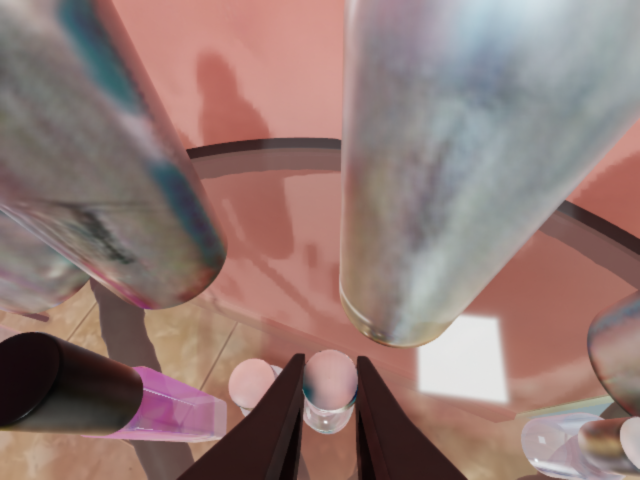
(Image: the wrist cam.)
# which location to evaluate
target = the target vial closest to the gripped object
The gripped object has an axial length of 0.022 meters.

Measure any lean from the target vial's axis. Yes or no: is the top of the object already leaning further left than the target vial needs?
yes
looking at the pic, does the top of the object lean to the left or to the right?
left
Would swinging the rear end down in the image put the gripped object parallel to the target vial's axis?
No
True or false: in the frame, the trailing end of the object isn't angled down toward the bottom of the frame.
False
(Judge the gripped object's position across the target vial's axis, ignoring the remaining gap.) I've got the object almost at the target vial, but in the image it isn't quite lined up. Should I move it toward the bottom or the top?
bottom
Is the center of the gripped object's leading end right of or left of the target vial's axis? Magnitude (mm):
Right, 4.0 mm
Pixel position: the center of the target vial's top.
[324, 393]
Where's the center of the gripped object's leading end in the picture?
[335, 386]
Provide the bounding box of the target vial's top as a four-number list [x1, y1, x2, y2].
[307, 376, 341, 412]
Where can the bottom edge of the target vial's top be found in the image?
[324, 412]
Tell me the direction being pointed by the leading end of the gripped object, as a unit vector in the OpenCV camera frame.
[0.11, 0.46, 0.88]
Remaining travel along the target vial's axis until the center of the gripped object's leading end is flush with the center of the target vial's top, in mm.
Hard to tell when looking along the axis: probably 0 to 13 mm. A look from the side would help.
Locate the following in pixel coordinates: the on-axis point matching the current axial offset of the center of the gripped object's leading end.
[323, 389]
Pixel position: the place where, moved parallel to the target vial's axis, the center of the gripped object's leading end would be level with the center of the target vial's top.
[335, 390]
